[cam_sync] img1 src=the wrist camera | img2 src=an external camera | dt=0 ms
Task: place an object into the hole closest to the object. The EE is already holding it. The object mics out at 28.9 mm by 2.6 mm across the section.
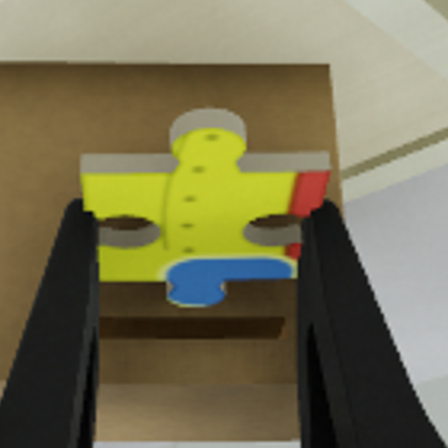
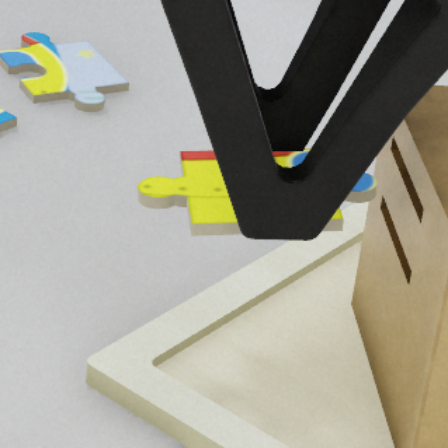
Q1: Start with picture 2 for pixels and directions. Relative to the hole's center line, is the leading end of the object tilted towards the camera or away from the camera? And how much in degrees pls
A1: 2 deg towards
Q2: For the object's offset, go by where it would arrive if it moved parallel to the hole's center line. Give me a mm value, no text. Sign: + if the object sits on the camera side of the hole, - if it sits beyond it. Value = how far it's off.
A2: -1.9
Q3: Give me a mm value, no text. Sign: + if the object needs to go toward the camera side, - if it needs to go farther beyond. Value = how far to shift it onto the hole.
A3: 1.9
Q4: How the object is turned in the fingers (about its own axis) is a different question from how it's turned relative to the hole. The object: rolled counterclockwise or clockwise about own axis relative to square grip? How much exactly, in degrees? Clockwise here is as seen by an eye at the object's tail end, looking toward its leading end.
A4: 1 deg counterclockwise
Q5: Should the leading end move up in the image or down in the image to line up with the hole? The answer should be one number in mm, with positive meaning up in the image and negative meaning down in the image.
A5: 1.9
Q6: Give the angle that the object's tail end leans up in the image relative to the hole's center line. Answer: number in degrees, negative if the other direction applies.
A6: -4
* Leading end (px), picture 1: (194, 299)
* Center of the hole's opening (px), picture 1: (189, 328)
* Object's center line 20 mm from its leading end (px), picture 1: (200, 236)
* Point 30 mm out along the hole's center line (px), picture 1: (196, 252)
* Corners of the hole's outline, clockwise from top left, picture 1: (90, 316), (286, 316), (287, 337), (89, 337)
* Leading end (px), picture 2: (376, 186)
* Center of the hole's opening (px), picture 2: (406, 177)
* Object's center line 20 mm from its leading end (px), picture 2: (277, 189)
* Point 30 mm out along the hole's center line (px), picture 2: (258, 172)
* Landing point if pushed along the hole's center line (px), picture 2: (403, 187)
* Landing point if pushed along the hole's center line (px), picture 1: (193, 312)
